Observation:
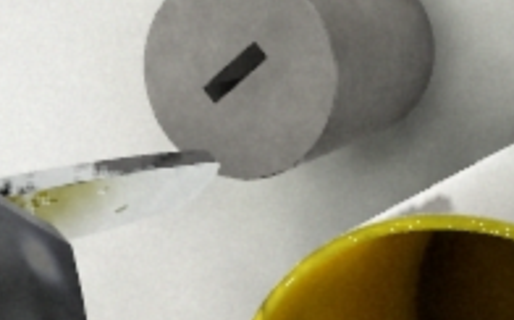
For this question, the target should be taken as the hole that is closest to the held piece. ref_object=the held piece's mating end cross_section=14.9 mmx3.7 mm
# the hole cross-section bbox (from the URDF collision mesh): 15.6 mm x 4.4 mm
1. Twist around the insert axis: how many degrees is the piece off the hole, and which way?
11°, counterclockwise

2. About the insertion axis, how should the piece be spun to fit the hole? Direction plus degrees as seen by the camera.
CW 11°

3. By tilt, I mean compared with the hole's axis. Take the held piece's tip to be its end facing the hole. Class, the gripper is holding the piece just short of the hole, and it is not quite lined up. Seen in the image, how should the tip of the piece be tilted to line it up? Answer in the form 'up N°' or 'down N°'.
up 4°

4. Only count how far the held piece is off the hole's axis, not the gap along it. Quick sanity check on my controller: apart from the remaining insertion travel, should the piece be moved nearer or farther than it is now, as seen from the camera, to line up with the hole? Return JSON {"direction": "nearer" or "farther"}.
{"direction": "nearer"}

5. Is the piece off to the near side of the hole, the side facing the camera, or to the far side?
far

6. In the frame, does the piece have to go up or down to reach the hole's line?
It has to go up in the frame.

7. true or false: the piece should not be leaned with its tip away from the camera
true

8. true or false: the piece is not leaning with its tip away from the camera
false

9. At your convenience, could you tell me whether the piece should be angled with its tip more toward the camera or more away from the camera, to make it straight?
Toward
